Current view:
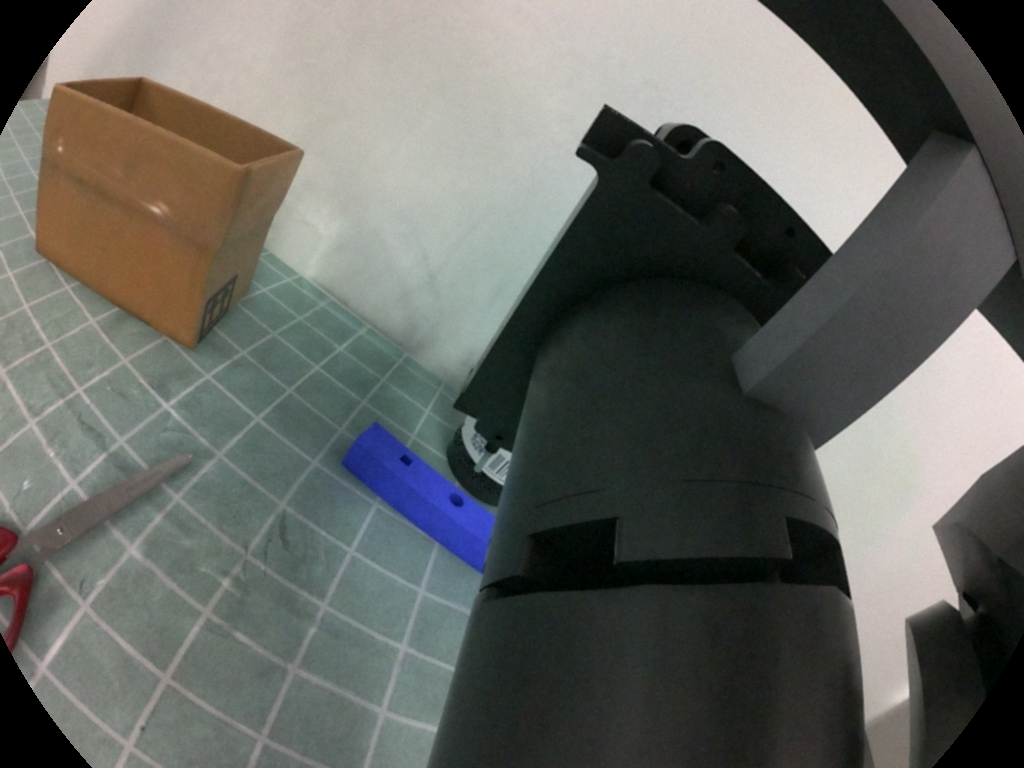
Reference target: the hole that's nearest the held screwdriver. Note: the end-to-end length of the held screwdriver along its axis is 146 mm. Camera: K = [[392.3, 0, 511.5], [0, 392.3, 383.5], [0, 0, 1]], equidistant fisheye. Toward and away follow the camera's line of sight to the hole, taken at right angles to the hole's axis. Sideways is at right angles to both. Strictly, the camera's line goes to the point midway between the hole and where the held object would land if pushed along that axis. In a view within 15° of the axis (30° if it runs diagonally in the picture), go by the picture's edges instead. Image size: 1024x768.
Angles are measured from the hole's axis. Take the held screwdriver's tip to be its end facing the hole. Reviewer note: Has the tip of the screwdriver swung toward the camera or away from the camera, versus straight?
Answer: The tip has swung 5° toward the camera.
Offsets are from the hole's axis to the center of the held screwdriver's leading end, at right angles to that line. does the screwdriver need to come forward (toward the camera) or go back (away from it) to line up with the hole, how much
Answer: back, 2.1 mm
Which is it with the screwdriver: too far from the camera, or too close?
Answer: Too close to the camera, 2.1 mm.
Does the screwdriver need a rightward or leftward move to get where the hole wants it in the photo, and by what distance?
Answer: Rightward, 3.7 mm
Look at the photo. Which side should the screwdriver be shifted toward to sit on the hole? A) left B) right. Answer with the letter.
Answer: B
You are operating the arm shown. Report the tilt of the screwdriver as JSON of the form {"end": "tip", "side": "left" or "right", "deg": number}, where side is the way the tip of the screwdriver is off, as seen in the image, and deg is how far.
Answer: {"end": "tip", "side": "right", "deg": 9}
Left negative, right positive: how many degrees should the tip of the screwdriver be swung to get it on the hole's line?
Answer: -9°
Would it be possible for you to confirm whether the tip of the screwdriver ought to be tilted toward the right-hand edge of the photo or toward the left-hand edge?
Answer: It ought to be tilted toward the left-hand edge.
